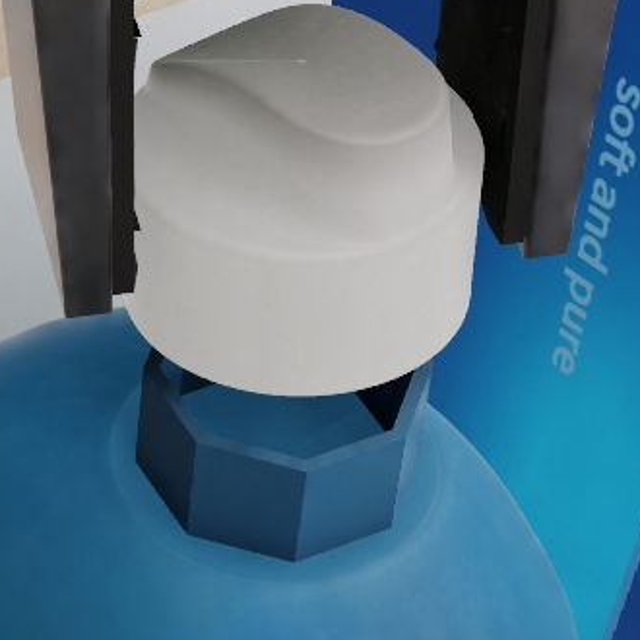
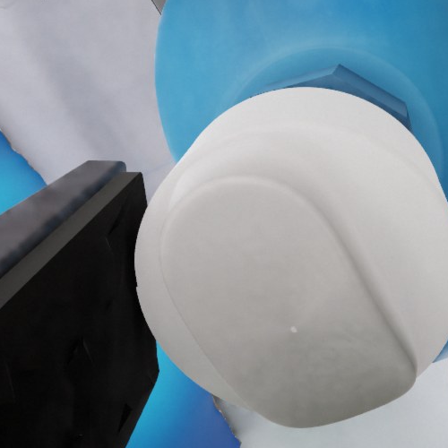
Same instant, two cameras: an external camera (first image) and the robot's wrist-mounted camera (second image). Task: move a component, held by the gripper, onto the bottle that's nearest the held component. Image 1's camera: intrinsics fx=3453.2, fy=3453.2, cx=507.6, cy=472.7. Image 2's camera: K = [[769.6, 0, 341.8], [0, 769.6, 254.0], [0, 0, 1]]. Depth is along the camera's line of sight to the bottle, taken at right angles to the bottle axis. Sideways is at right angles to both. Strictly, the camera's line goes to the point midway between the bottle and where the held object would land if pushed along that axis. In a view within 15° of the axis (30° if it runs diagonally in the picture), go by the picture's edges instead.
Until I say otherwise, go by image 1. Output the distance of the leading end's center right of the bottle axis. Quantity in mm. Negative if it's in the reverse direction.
-0.3

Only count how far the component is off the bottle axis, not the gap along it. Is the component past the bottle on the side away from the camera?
Yes

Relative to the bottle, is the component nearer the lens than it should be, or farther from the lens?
Farther

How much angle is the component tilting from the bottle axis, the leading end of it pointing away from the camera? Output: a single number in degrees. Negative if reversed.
-4

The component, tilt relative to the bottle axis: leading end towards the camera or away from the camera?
Towards

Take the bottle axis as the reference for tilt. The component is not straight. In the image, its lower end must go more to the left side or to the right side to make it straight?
left

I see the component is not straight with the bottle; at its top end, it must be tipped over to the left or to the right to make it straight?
It must be tipped to the right.
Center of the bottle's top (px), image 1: [289, 364]
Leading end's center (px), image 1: [296, 281]
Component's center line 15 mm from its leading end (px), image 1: [299, 148]
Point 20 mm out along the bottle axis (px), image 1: [310, 202]
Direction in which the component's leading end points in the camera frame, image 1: [-0.06, 0.74, 0.67]
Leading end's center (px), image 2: [308, 223]
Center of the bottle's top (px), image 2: [319, 183]
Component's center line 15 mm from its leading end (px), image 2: [300, 281]
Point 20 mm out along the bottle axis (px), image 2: [300, 232]
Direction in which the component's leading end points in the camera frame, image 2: [0.01, -0.42, 0.91]
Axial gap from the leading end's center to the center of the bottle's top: 7.8 mm
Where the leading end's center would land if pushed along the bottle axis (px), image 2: [314, 204]
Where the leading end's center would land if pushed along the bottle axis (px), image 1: [289, 342]
